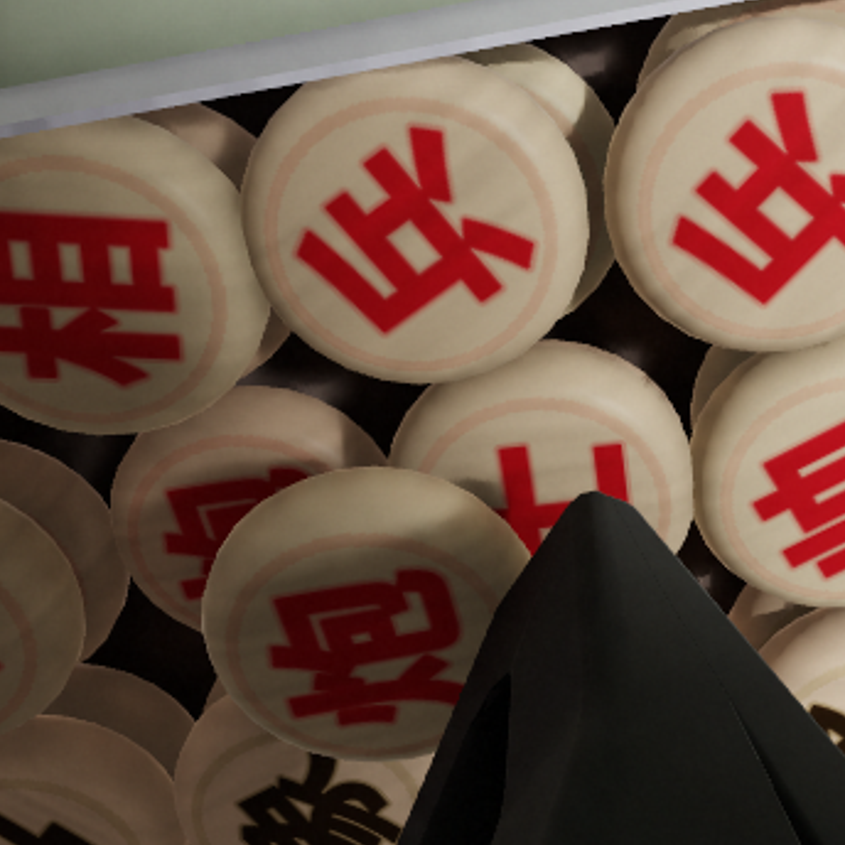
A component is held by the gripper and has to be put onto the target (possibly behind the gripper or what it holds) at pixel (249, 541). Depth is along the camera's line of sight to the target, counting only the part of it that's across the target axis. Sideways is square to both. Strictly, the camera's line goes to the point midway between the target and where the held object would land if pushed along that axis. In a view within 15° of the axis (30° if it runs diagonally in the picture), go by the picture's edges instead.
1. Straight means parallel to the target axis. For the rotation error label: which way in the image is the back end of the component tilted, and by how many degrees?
Right, 2°

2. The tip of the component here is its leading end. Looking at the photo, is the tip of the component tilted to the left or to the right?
To the left.

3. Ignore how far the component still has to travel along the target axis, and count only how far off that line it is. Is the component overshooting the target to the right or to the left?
right

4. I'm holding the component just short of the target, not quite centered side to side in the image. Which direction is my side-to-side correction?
Leftward.

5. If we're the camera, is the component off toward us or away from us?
toward us

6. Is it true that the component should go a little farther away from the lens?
Yes
